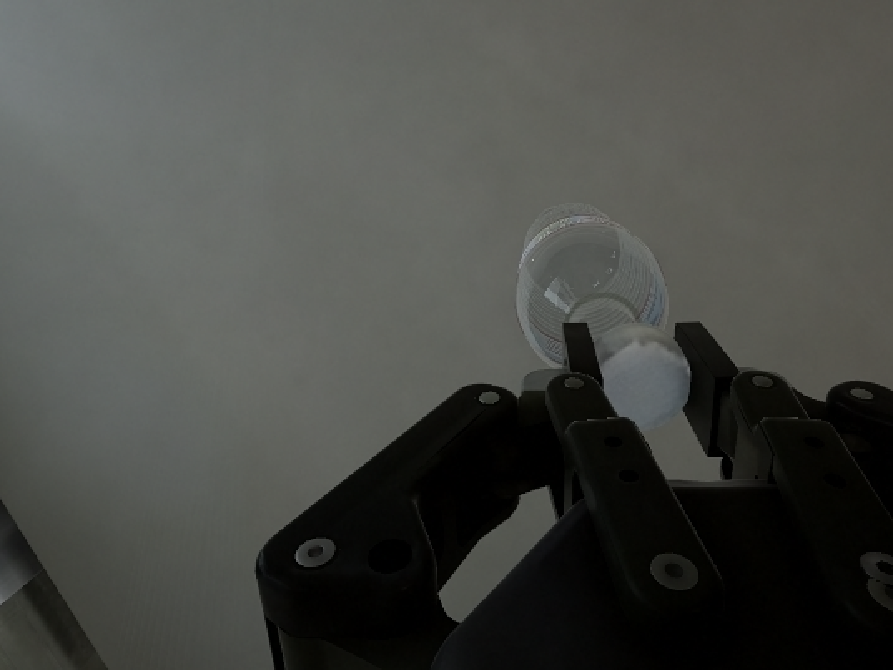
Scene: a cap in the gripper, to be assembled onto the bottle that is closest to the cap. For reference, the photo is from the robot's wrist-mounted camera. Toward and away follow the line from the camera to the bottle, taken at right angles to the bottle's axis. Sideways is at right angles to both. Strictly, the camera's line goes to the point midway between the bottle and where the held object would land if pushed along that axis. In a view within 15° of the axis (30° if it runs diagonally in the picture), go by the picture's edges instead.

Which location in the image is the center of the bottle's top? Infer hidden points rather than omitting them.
(606, 341)
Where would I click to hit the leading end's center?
(633, 369)
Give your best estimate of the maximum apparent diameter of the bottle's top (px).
70 px
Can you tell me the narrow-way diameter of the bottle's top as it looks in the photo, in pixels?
65 px
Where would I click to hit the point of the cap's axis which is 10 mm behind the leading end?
(640, 384)
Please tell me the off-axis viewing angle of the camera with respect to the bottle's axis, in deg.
20 deg
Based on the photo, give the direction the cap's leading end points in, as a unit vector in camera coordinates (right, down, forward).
[-0.01, -0.30, 0.95]
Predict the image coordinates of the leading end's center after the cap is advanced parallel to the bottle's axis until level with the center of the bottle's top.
(621, 342)
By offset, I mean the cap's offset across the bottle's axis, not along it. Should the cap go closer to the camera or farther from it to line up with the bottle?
Closer
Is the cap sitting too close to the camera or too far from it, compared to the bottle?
Too far
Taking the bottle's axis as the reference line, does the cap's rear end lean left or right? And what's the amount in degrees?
0 deg
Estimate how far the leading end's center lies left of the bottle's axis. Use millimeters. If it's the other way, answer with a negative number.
-4
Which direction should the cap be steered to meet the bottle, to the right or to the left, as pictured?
It should be steered to the left.
